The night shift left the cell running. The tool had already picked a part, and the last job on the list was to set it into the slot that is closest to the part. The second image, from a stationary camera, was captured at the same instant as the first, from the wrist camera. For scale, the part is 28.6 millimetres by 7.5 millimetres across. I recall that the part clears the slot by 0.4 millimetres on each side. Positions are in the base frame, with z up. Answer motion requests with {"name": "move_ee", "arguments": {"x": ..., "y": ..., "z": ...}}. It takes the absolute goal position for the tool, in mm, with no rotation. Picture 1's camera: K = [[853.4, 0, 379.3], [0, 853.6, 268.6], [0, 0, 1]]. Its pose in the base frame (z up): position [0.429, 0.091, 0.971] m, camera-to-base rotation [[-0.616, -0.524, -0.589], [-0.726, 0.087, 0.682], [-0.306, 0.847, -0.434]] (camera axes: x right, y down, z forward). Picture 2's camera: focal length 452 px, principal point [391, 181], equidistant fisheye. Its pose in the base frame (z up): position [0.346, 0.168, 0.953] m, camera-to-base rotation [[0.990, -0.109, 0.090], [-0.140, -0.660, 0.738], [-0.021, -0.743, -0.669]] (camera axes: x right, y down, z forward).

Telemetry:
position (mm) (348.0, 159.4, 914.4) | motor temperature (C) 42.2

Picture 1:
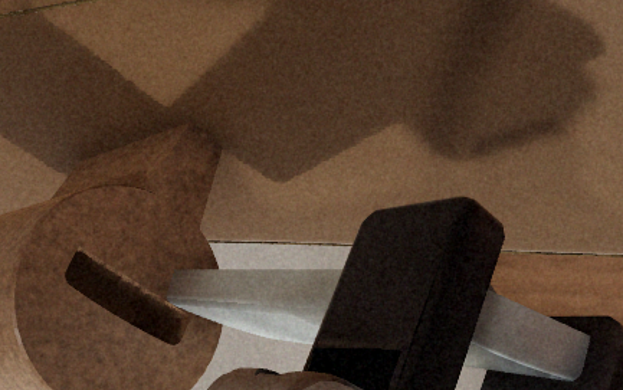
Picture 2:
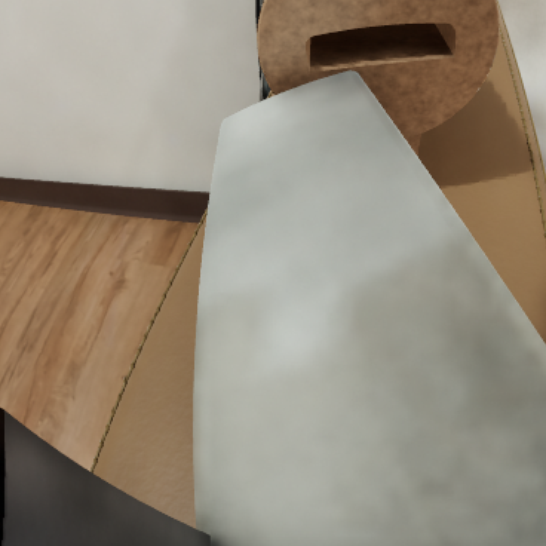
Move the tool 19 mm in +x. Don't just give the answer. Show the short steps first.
Now at (348.0, 159.4, 914.4)
Move by (19.0, 0.0, 0.0)
x: 348.0 + 19.0 = 367.0
y: 159.4 + 0.0 = 159.4
z: 914.4 + 0.0 = 914.4
Final answer: {"name": "move_ee", "arguments": {"x": 367.0, "y": 159.4, "z": 914.4}}
